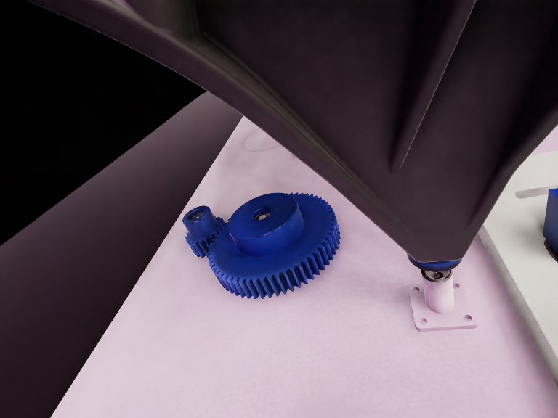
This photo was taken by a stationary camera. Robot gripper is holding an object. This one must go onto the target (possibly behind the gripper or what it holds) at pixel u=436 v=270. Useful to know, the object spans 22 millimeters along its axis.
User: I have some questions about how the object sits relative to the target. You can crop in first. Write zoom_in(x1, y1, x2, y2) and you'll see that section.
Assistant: zoom_in(380, 200, 480, 300)
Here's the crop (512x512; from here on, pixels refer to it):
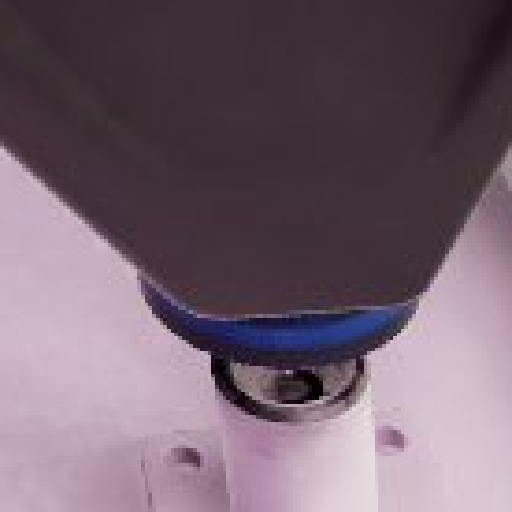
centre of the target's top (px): [288, 361]
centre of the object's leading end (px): [275, 278]
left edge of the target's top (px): [209, 362]
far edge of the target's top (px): [283, 307]
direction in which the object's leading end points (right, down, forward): [0.28, 0.79, 0.55]
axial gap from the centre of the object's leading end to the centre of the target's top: 7.0 mm
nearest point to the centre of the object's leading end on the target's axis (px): [280, 273]
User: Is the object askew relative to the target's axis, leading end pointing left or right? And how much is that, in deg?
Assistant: left, 3 degrees
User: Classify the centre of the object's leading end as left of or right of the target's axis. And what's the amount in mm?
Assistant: left, 0.3 mm
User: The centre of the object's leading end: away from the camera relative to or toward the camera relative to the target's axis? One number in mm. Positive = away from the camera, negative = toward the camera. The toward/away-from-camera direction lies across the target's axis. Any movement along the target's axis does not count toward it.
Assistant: -0.4
